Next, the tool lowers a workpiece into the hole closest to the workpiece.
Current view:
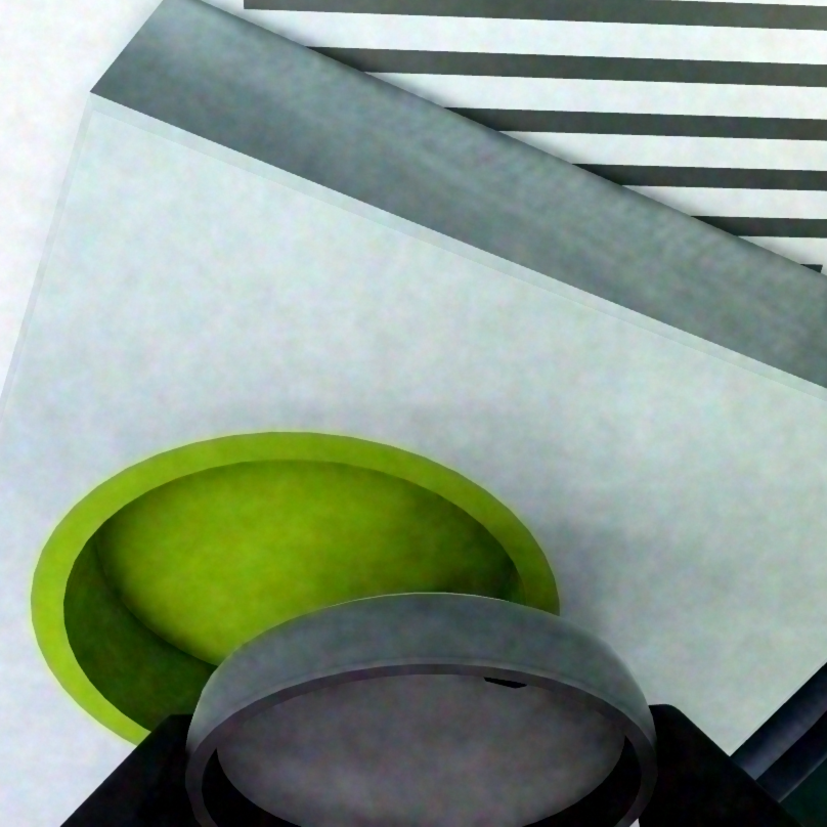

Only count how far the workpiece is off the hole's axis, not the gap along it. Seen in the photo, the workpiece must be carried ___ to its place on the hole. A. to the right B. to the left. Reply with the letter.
B
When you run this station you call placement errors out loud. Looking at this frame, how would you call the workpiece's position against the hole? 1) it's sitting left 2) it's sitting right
2
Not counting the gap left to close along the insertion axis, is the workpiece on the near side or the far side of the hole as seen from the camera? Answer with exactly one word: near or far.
near
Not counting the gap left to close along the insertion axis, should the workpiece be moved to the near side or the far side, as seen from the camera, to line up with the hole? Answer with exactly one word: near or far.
far
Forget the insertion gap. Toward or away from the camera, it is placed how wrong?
Too much toward the camera
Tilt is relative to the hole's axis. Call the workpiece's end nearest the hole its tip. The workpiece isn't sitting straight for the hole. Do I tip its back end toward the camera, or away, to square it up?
Toward
